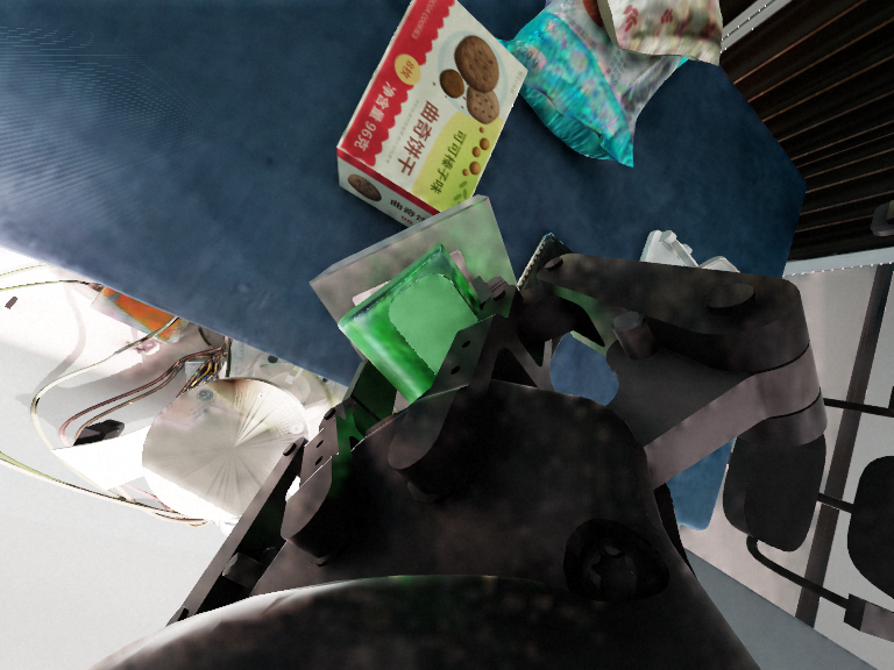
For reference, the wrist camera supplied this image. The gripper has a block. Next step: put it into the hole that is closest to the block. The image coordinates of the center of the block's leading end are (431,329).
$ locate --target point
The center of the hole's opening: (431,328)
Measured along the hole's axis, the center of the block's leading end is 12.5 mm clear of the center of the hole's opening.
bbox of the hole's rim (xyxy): [351, 248, 503, 390]
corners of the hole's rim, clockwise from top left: (351,298), (459,248), (503,355), (410,390)
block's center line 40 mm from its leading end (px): (427,363)
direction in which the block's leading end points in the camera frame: [-0.01, -0.36, 0.93]
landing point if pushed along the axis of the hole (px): (431,320)
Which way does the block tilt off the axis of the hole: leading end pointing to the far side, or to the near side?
far side
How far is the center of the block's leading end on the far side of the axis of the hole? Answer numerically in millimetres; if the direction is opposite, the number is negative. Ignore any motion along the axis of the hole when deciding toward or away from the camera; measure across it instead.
-5.5
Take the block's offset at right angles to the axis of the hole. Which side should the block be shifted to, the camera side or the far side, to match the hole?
The far side, 5.5 mm.
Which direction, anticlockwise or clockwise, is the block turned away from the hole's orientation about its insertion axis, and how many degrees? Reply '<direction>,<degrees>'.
anticlockwise,12.2
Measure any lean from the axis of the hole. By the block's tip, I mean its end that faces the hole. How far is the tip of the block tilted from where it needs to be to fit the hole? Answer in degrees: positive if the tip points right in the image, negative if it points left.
+1.5°
